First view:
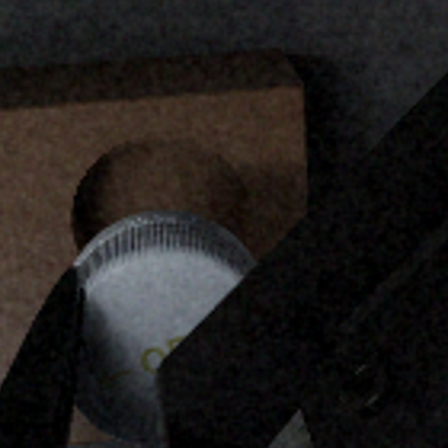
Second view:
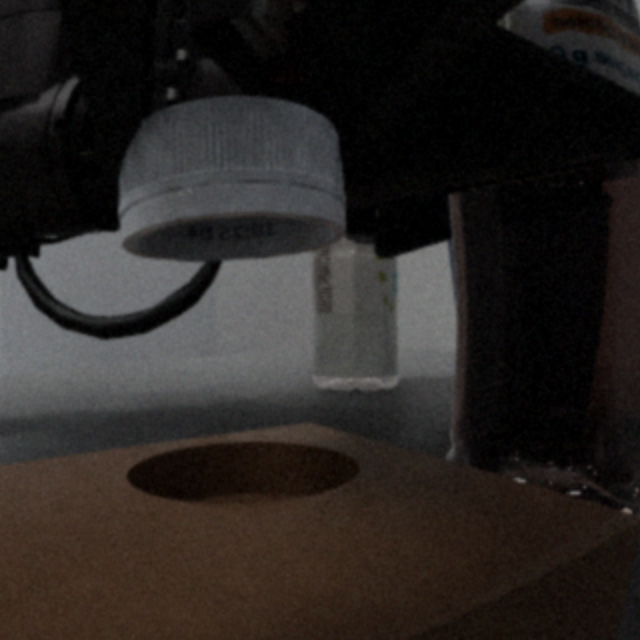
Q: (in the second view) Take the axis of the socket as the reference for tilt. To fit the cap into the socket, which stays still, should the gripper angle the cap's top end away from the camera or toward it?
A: Angle the top end 4 degrees toward the camera.
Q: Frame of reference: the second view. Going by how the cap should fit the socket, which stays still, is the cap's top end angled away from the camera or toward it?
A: The top end is angled 4 degrees away from the camera.
